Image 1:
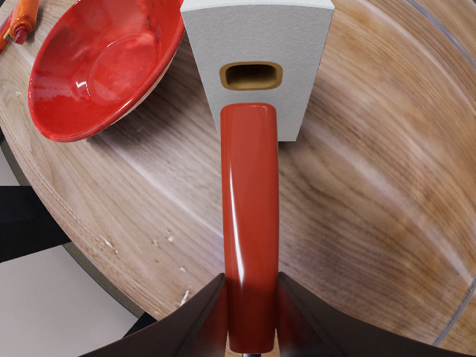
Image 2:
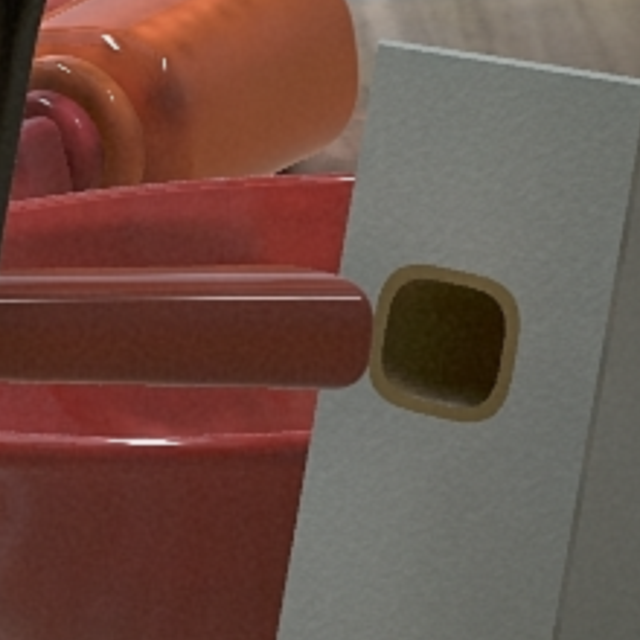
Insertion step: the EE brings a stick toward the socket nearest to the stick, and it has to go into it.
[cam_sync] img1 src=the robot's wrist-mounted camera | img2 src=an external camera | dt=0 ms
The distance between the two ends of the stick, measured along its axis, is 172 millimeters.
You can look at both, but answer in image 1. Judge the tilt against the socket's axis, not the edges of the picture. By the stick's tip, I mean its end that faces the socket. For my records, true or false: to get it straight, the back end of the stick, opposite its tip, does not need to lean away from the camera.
True
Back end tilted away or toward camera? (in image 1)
away
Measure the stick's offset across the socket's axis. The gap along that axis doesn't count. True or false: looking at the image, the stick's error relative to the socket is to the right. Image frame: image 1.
False
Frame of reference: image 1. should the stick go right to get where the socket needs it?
yes
